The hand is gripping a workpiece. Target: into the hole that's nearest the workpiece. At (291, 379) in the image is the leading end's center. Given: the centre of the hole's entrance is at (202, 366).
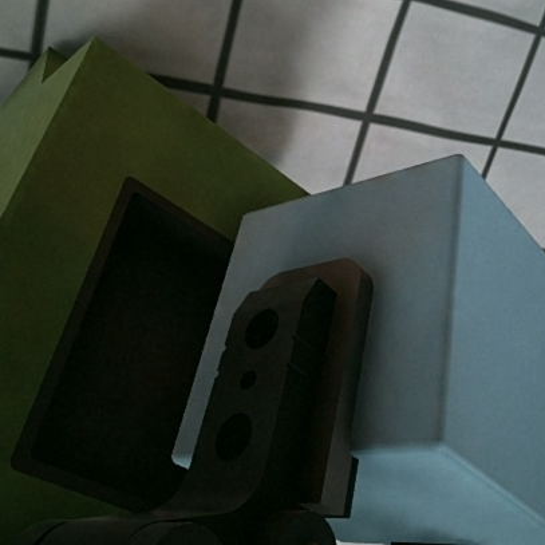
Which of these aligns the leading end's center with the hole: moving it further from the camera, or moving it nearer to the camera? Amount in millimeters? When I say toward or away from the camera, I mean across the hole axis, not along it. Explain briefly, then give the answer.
Leading end at (291, 379), hole at (202, 366)
Gap along the axis ≈ 4.6 mm
Pushed straight in, it lands at (276, 382)
Its miss has a component of 67.8 px further from the camera
Scale that way ≈ 3.91 px/mm
Offset = 67.8 / 3.91 = 17.3 mm
=> nearer, 17.3 mm
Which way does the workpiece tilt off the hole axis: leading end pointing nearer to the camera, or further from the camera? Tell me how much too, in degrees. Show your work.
Leading end at (291, 379)
50 mm back along its center line: (523, 352)
If it were straight, that would be at (503, 325)
The difference has a component of 14.4 px further from the camera
At about 3.0 px/mm, that's 14.4 / 3.0 = 4.8 mm
Its tail end leans asin(4.8 / 50) = 6° that way, so its leading end points nearer to the camera
=> nearer, 6 degrees
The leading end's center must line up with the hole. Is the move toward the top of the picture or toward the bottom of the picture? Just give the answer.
up
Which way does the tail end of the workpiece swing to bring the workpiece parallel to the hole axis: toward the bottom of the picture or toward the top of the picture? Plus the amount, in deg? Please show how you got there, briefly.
Leading end at (291, 379)
50 mm back along its center line: (523, 352)
If it were straight, that would be at (503, 325)
The difference has a component of 32.8 px toward the bottom of the picture
At about 6.33 px/mm, that's 32.8 / 6.33 = 5.2 mm
Its tail end leans asin(5.2 / 50) = 6° that way, so its leading end points toward the top of the picture
=> up, 6 degrees
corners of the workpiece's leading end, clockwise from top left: (241, 212), (375, 321), (340, 543), (165, 465)
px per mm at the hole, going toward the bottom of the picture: 5.3
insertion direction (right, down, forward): [-0.72, 0.32, 0.61]
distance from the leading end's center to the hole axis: 18.6 mm
